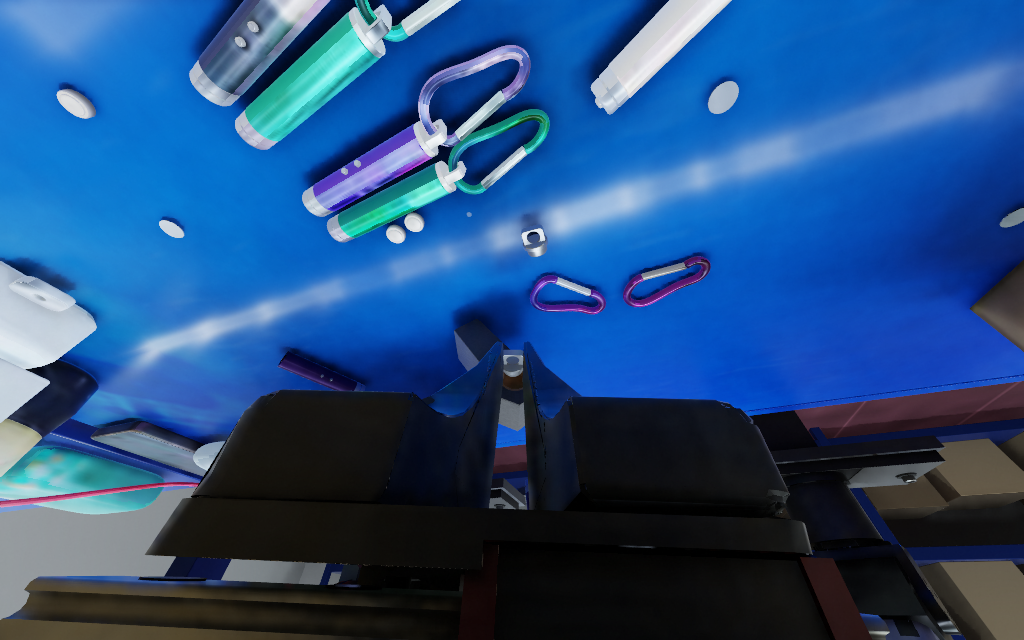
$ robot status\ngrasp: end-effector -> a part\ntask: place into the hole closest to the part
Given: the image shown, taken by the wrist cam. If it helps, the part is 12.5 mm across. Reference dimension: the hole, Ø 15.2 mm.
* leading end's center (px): (512, 369)
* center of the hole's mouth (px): (514, 377)
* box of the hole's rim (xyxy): [501, 365, 528, 389]
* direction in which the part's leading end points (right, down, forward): [0.01, 0.71, 0.71]
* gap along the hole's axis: 13.4 mm
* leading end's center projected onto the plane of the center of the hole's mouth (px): (512, 383)
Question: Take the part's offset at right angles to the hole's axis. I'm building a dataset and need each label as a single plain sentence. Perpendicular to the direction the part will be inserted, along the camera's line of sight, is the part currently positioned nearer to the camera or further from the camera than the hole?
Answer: It is positioned nearer to the camera.
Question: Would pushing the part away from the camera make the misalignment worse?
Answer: No
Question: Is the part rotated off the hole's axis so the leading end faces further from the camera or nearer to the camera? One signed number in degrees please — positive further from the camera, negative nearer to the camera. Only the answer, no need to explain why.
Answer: -1.0
